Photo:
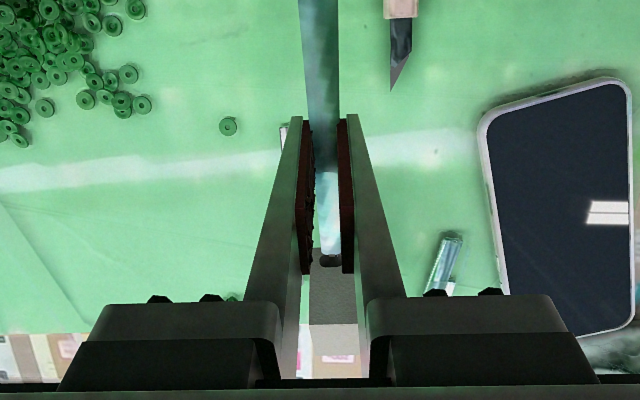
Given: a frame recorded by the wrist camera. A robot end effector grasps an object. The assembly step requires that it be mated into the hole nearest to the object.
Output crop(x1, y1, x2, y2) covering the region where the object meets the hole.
crop(270, 200, 370, 300)
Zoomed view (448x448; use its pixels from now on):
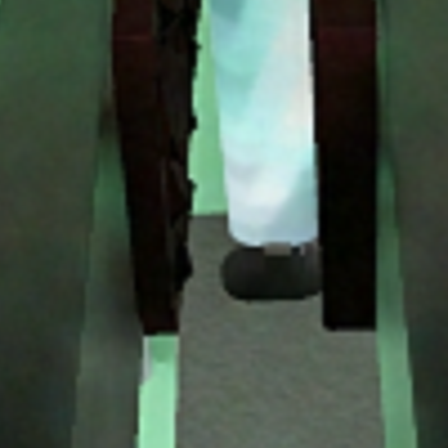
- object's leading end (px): [275, 228]
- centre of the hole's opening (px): [274, 272]
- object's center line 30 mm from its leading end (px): [266, 52]
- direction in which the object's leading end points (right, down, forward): [0.05, 0.60, 0.80]
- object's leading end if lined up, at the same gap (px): [269, 205]
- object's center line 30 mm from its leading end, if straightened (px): [263, 52]
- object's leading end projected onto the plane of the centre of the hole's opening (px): [280, 294]

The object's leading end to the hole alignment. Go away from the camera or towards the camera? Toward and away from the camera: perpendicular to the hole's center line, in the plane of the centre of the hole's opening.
away

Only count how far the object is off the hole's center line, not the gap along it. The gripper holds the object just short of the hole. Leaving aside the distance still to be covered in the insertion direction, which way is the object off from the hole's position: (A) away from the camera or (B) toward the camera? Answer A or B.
B

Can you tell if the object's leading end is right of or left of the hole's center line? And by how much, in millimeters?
right, 0.5 mm
